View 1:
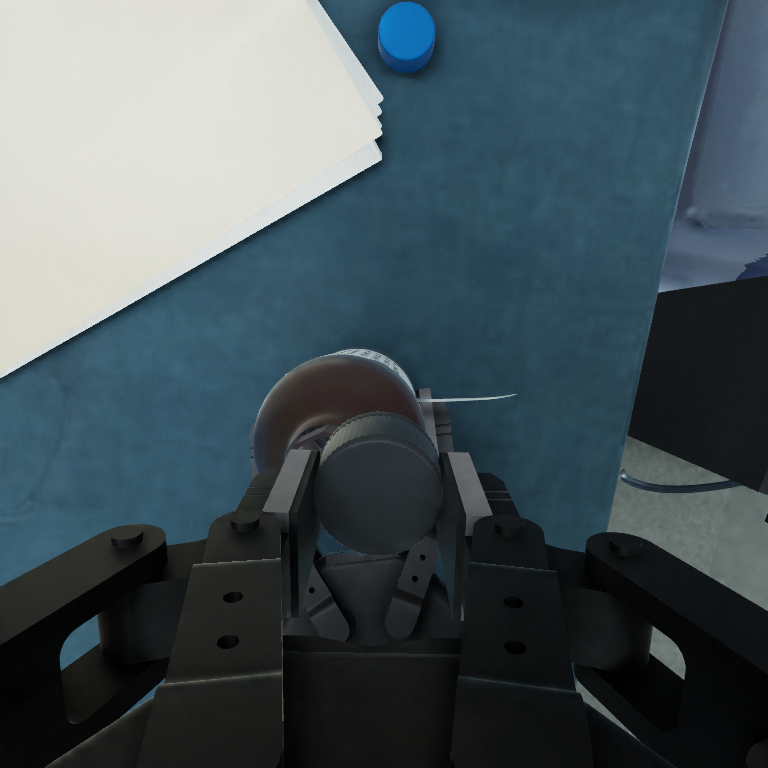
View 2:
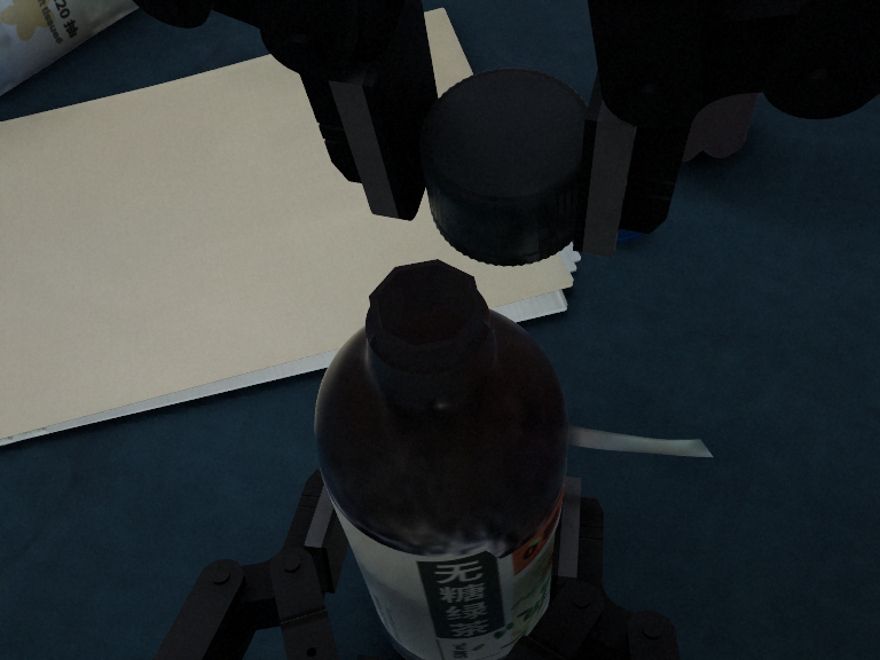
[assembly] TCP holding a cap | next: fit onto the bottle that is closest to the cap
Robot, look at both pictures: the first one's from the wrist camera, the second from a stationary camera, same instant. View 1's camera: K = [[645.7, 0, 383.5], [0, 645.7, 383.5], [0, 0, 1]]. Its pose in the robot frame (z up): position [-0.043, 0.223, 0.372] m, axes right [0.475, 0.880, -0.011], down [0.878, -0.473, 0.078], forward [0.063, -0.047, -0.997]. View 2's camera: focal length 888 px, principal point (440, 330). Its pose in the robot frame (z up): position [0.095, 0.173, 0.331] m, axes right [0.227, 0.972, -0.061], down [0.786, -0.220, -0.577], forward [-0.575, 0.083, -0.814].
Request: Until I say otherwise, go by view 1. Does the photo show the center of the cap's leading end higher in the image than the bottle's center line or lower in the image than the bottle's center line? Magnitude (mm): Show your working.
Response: Leading end at (379, 467), bottle at (326, 472)
Gap along the axis ≈ 28.0 mm
Pushed straight on, it lands at (381, 448)
Its miss has a component of 24.0 px toward the top of the picture
Scale that way ≈ 3.35 px/mm
Offset = 24.0 / 3.35 = 7.2 mm
Answer: 7.2 mm higher
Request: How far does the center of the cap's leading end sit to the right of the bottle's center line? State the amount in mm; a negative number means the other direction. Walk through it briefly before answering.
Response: Leading end at (379, 467), bottle at (326, 472)
Gap along the axis ≈ 28.0 mm
Pushed straight on, it lands at (381, 448)
Its miss has a component of 55.4 px to the right
Scale that way ≈ 3.39 px/mm
Offset = 55.4 / 3.39 = 16.3 mm
Answer: 16.3
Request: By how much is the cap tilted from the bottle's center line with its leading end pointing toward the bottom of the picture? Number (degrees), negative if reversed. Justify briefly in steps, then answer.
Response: Leading end at (379, 467)
10 mm back along its center line: (379, 483)
If it were straight, that would be at (379, 476)
The difference has a component of 6.8 px toward the bottom of the picture
At about 4.18 px/mm, that's 6.8 / 4.18 = 1.6 mm
Its rear end leans asin(1.6 / 10) = 9° that way, so its leading end points toward the top of the picture
Answer: -9
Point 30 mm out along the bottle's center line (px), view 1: (314, 497)
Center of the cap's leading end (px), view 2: (510, 197)
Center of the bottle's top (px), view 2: (426, 303)
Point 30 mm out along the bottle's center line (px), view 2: (413, 203)
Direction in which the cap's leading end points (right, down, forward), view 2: [0.11, 0.44, 0.89]
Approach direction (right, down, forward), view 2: [0.06, 0.58, 0.81]
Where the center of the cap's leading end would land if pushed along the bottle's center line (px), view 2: (510, 290)
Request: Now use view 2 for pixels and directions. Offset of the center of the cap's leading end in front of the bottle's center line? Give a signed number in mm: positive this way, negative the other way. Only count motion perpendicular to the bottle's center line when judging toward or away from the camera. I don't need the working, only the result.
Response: -2.1
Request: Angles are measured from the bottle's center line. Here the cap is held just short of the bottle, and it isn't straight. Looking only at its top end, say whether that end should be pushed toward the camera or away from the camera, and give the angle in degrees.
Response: Away from the camera, 9°
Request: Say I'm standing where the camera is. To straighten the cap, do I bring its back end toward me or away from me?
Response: Away
